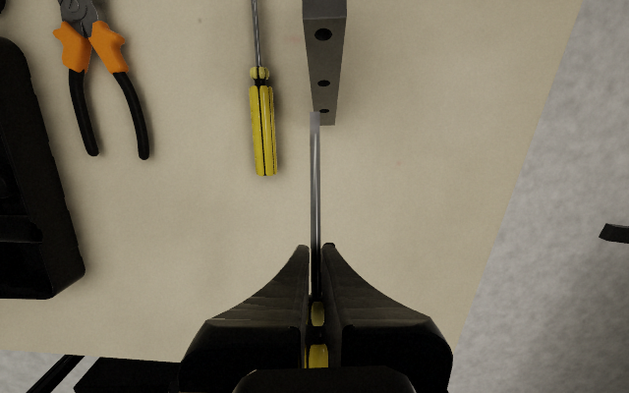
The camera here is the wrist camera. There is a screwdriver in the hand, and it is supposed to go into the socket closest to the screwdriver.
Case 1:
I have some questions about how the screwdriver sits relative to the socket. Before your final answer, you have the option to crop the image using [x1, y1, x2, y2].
[240, 60, 390, 210]
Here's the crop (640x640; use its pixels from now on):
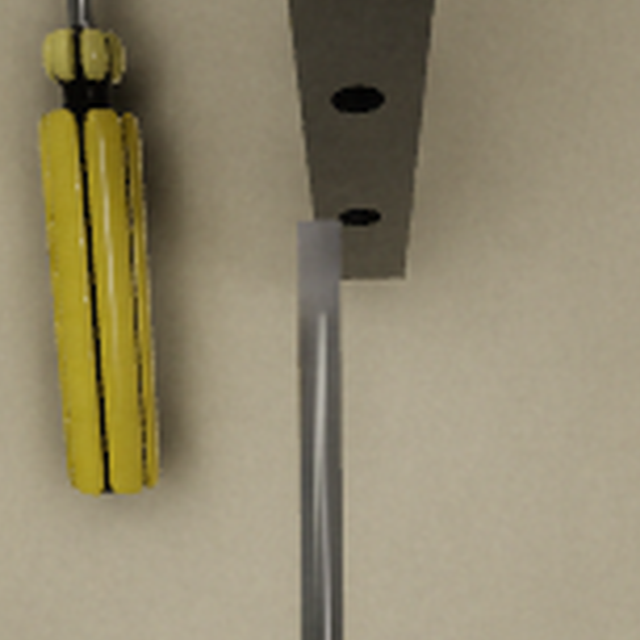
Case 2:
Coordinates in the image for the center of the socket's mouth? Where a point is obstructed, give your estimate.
(357, 100)
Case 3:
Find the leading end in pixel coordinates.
(318, 221)
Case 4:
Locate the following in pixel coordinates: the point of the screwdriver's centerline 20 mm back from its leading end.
(320, 391)
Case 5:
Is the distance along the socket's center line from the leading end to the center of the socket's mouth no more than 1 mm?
No
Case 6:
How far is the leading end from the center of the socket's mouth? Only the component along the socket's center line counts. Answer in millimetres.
17 mm
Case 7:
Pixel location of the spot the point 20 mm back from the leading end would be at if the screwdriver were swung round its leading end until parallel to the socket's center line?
(321, 390)
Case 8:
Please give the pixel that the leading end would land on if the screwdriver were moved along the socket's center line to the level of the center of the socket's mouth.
(317, 77)
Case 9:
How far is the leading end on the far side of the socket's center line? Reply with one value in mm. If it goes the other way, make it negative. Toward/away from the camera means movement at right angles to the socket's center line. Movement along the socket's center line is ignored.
-5
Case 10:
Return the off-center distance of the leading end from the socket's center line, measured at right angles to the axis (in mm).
7
